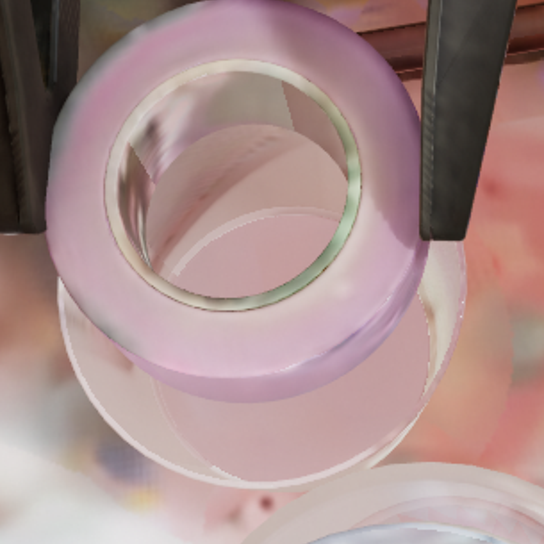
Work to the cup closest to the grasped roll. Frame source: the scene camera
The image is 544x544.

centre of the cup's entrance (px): [258, 283]
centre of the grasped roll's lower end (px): [250, 226]
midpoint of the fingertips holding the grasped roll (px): [231, 230]
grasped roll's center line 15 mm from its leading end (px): [233, 189]
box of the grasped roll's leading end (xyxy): [74, 54, 431, 404]
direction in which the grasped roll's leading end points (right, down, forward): [0.15, 0.12, 0.98]
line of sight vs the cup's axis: 13°
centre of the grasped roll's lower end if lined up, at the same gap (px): [237, 242]
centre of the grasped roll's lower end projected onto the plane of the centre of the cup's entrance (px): [269, 270]
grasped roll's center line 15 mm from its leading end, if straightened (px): [235, 193]

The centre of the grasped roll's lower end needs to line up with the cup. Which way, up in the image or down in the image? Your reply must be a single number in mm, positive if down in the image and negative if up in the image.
1.8

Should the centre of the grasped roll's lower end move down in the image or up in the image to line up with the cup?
down

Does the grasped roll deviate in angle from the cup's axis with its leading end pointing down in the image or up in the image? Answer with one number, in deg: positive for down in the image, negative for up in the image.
2

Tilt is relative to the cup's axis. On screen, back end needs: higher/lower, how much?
Lower, 2°

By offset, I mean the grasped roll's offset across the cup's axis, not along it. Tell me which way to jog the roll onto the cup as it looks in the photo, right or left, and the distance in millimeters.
Left, 1.5 millimeters
